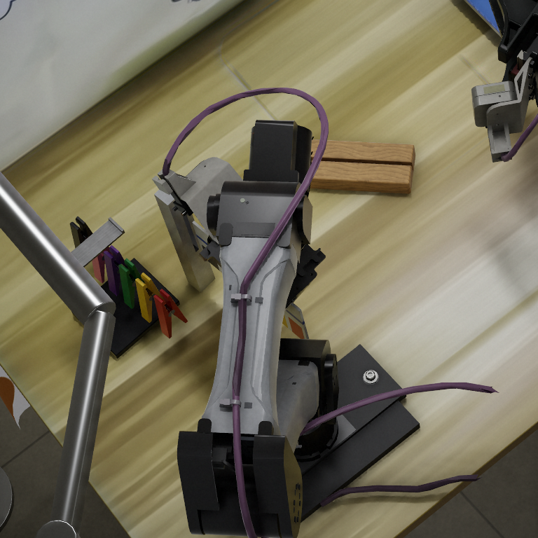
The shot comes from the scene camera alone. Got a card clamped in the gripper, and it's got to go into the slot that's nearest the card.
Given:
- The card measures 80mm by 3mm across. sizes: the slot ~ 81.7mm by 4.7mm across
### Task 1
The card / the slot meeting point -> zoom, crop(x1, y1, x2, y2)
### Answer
crop(120, 150, 320, 350)
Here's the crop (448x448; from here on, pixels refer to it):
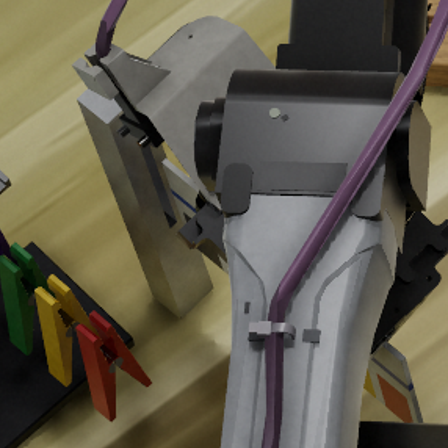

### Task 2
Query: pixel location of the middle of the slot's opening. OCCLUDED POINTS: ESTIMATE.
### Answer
(158, 183)

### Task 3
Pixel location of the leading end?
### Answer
(177, 200)

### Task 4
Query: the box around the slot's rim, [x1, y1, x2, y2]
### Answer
[139, 137, 177, 228]

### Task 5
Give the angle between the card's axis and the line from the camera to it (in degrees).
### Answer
64

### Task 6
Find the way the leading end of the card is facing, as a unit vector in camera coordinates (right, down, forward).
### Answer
[-0.71, -0.58, 0.40]

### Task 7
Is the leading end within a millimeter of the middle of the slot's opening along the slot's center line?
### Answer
no

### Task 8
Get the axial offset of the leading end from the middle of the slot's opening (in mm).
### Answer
6.1

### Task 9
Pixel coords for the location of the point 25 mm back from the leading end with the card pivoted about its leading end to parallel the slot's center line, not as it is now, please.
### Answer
(215, 232)

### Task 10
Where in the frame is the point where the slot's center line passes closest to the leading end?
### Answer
(167, 191)

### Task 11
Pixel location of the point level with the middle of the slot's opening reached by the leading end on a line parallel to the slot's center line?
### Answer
(168, 193)

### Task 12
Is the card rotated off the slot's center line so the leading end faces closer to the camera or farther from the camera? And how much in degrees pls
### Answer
1 degree closer

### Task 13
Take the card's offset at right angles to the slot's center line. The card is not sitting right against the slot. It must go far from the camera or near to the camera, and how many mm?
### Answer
Near to the camera, by 14.0 mm.

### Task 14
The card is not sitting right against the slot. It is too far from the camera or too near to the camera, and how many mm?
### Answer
Too far from the camera, by 14.0 mm.
